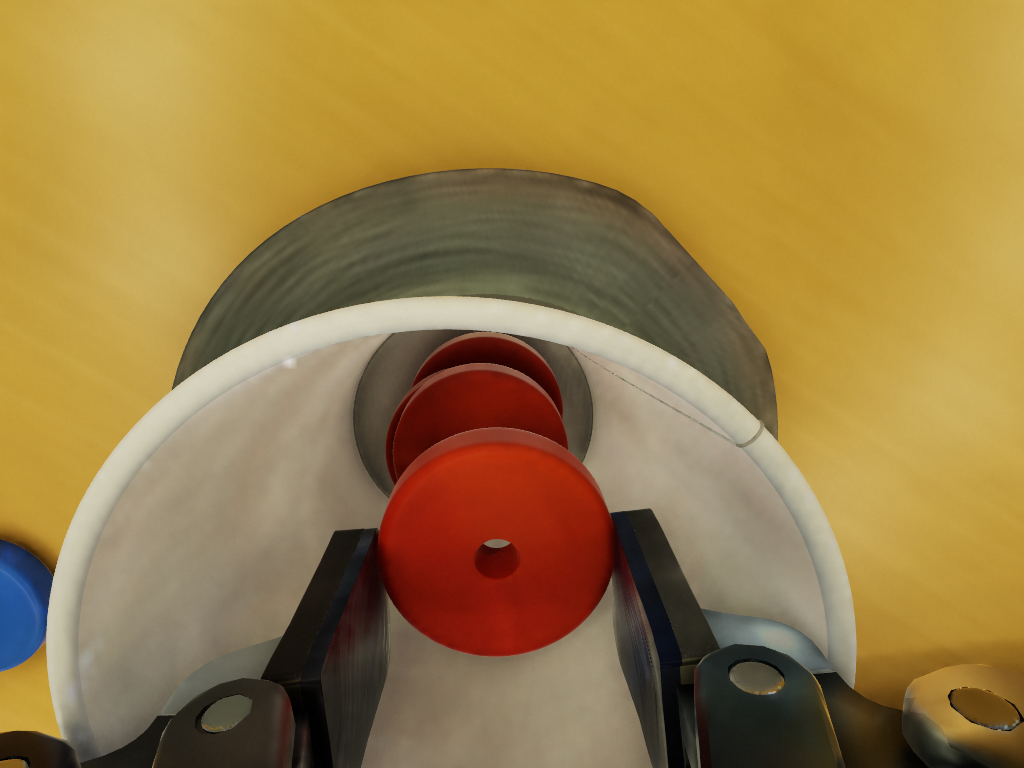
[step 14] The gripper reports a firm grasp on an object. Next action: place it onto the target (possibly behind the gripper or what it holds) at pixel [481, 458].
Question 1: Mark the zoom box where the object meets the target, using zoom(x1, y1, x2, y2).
zoom(280, 250, 740, 710)
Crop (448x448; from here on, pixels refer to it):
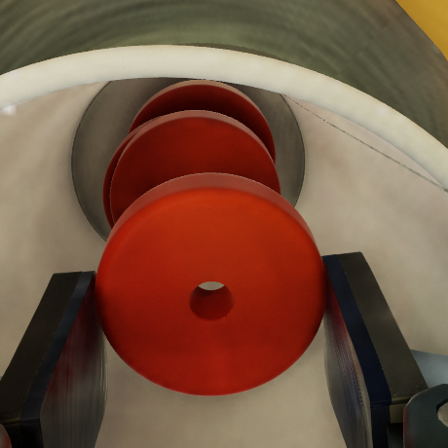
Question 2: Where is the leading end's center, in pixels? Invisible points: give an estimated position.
[211, 271]
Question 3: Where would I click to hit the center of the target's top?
[195, 203]
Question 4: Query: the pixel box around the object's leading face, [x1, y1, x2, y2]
[102, 169, 318, 364]
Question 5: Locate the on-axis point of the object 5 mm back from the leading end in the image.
[211, 286]
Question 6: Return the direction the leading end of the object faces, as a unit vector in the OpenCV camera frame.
[-0.03, -0.28, 0.96]
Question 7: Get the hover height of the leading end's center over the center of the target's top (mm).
30
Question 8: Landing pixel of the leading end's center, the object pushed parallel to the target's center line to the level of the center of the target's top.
[208, 207]
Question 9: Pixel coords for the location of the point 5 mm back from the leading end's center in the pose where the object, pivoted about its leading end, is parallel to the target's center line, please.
[211, 285]
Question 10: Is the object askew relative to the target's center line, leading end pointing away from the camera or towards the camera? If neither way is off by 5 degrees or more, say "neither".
neither
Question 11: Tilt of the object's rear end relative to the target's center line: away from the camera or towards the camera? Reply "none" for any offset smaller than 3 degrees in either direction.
none
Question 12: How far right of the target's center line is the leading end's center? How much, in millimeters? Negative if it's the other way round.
3
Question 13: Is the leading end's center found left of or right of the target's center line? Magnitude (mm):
3 mm right
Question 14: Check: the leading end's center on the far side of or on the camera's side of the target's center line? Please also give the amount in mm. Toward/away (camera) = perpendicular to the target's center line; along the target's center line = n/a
1 mm to the far side
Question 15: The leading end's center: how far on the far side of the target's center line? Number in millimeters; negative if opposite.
1
